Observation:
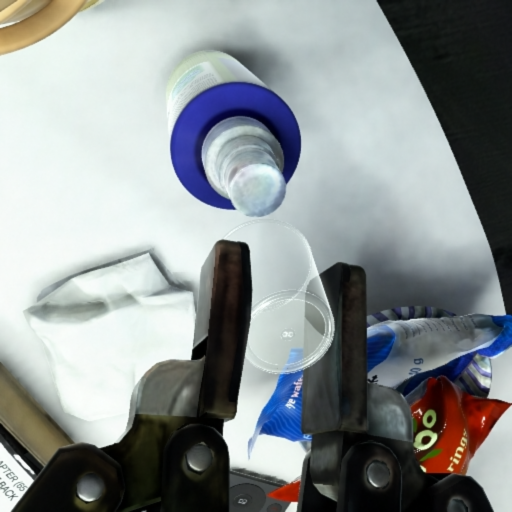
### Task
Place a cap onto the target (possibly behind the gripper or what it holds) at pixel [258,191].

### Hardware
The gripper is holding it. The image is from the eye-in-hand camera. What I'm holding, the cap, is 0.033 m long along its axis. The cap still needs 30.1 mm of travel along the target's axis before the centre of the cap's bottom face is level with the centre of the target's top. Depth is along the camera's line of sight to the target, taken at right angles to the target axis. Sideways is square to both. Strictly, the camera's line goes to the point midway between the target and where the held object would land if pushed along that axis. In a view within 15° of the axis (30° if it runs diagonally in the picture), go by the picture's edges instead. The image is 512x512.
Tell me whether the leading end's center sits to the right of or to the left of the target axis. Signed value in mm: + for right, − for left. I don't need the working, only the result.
-7.8

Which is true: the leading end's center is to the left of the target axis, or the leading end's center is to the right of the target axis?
left

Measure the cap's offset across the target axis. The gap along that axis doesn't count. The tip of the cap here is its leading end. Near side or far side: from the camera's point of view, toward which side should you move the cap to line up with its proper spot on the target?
Near side

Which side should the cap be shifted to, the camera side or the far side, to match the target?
The camera side, 8.3 mm.

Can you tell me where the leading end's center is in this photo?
(261, 266)

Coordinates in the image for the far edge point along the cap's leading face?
(280, 306)

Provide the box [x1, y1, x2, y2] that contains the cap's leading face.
[209, 218, 312, 311]

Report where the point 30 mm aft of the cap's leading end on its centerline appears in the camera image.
(285, 327)

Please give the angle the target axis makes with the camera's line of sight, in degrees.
20 degrees

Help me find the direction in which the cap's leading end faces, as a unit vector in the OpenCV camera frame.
[-0.16, -0.42, 0.89]

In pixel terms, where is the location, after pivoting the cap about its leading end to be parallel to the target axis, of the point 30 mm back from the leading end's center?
(284, 325)

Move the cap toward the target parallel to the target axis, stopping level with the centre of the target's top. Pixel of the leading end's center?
(245, 224)
